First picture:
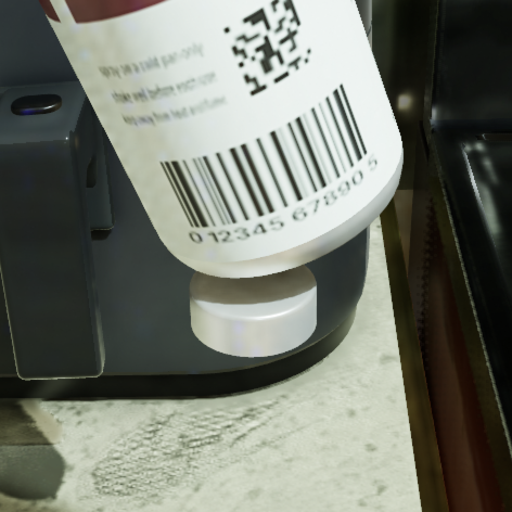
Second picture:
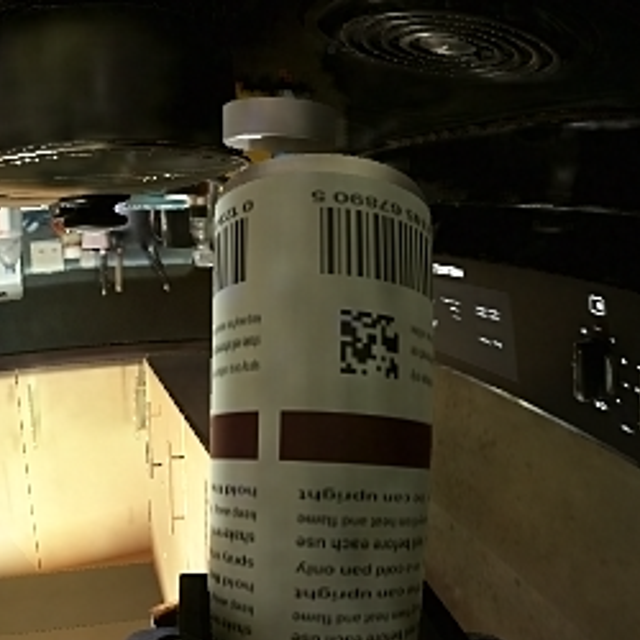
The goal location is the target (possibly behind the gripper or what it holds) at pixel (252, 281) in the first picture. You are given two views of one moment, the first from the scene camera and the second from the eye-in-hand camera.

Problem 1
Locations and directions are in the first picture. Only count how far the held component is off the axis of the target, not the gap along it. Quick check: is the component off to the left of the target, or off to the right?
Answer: It's off to the right.

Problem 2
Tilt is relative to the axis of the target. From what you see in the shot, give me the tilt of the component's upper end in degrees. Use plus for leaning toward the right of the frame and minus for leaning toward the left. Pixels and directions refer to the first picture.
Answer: -19°

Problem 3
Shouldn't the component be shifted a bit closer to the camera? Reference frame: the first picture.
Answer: Yes

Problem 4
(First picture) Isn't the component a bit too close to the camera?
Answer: No

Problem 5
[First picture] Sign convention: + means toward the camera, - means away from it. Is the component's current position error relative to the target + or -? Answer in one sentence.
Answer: The error is -.

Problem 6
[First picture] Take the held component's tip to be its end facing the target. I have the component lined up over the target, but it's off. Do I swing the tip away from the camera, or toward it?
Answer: Toward the camera.

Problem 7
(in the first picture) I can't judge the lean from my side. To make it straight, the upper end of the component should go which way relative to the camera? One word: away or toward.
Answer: away
